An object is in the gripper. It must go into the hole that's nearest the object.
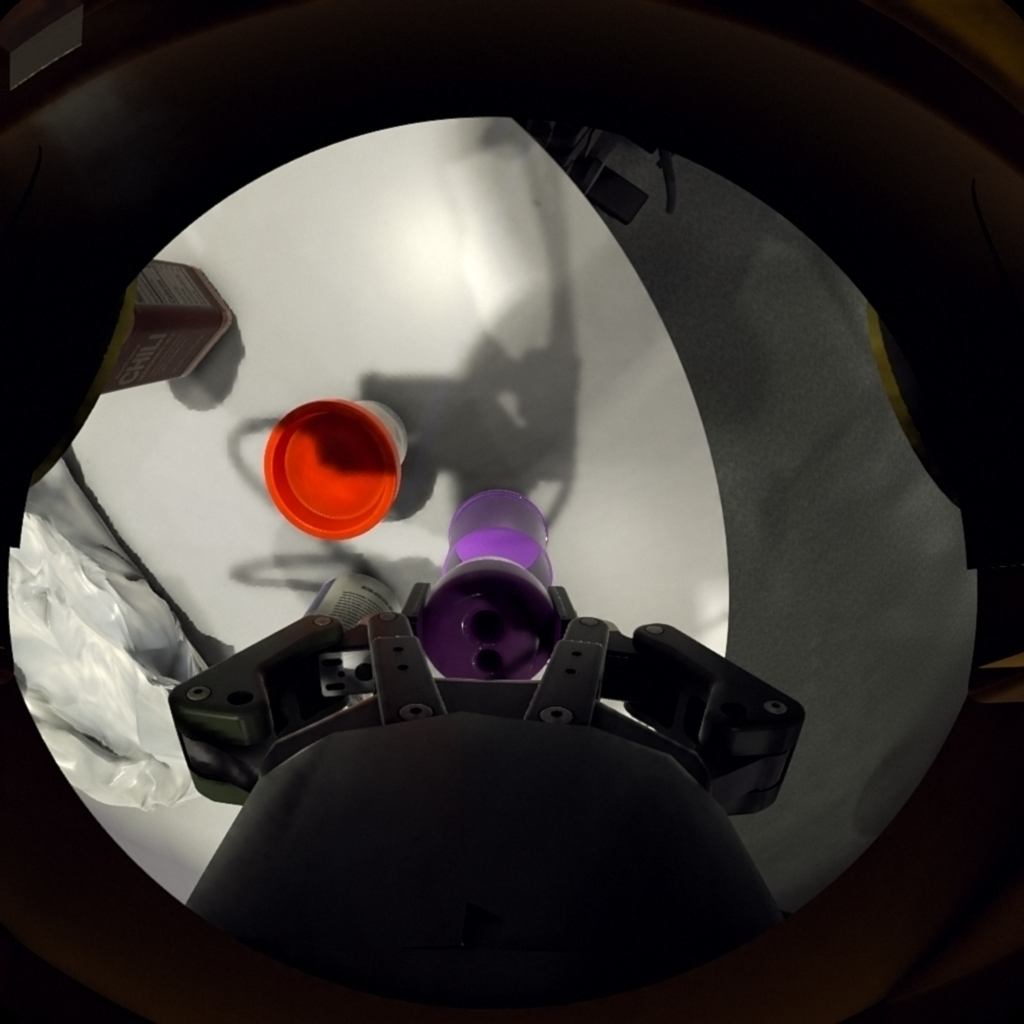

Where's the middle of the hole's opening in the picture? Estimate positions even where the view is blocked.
[497, 578]
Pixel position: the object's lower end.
[489, 606]
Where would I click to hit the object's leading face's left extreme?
[436, 604]
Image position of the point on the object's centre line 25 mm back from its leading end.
[488, 637]
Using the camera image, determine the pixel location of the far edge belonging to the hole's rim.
[495, 622]
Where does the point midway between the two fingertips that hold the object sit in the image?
[489, 607]
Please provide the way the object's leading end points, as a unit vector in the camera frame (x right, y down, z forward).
[-0.03, -0.22, 0.97]
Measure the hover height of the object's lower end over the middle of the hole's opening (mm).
12.7 mm
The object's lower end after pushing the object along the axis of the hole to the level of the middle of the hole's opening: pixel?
[490, 590]
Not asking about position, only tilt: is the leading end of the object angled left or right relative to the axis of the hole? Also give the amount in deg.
Left, 0.4°
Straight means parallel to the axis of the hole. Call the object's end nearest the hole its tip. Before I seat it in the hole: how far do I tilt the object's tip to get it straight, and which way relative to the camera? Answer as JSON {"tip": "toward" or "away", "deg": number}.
{"tip": "toward", "deg": 7.0}
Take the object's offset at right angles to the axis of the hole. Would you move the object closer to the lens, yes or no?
Yes
